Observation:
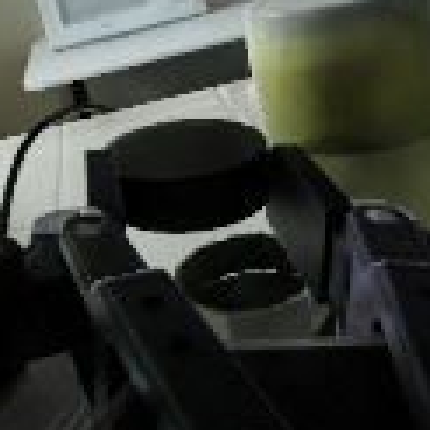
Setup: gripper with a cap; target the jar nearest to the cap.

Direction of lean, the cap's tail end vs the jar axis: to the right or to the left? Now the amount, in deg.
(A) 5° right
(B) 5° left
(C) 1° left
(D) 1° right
A
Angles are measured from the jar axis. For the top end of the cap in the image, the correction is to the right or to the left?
left
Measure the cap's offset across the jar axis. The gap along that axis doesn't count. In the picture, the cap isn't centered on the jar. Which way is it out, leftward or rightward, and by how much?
Leftward, 11 mm
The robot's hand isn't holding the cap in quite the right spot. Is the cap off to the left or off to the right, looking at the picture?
It's off to the left.
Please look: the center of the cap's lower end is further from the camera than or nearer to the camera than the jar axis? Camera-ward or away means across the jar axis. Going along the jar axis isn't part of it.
further
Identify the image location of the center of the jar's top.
(245, 269)
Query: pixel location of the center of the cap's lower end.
(186, 195)
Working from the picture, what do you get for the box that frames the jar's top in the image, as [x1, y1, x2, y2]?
[173, 232, 321, 315]
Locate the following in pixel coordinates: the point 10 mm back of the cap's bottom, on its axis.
(182, 160)
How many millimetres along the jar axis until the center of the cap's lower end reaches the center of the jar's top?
20 mm
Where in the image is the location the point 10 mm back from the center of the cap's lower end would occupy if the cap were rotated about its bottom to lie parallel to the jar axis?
(178, 161)
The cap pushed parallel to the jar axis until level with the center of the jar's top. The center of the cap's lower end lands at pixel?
(202, 260)
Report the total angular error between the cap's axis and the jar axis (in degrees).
5°
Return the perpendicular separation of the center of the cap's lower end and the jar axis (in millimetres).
13 mm
